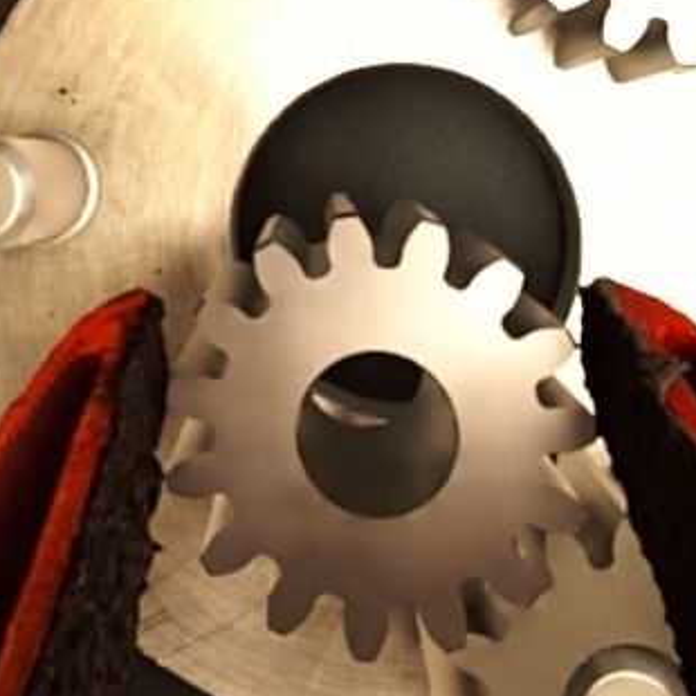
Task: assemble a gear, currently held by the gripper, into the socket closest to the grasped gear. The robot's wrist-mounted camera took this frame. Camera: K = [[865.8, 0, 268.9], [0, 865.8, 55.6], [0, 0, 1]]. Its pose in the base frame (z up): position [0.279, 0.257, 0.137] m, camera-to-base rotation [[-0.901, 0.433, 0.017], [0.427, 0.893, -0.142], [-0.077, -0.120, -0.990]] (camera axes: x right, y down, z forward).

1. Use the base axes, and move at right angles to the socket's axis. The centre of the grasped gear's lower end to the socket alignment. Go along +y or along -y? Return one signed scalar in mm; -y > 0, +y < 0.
10.1
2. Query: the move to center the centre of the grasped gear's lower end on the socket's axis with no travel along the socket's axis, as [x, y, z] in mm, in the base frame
[-12.0, -10.1, 0.0]
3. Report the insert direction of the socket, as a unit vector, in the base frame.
[0.00, 0.00, -1.00]
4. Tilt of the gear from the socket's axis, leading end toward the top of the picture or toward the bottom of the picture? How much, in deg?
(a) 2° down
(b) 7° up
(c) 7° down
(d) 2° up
d
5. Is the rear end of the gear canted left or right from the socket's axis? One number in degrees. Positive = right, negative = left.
1
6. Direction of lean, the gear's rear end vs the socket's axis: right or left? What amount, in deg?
right, 1°
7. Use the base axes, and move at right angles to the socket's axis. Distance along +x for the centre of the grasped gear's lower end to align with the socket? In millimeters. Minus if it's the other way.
-12.0
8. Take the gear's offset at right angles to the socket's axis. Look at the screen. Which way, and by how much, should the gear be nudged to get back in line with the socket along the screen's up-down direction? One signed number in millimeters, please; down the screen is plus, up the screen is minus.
-14.3 mm
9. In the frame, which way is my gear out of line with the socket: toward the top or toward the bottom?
bottom
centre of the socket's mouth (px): (403, 236)
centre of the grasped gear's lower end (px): (362, 362)
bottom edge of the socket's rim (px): (406, 418)
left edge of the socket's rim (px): (229, 235)
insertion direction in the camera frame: [0.08, 0.12, 0.99]
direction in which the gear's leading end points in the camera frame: [0.05, 0.08, 1.00]
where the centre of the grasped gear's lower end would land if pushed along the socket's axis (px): (359, 337)
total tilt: 3°
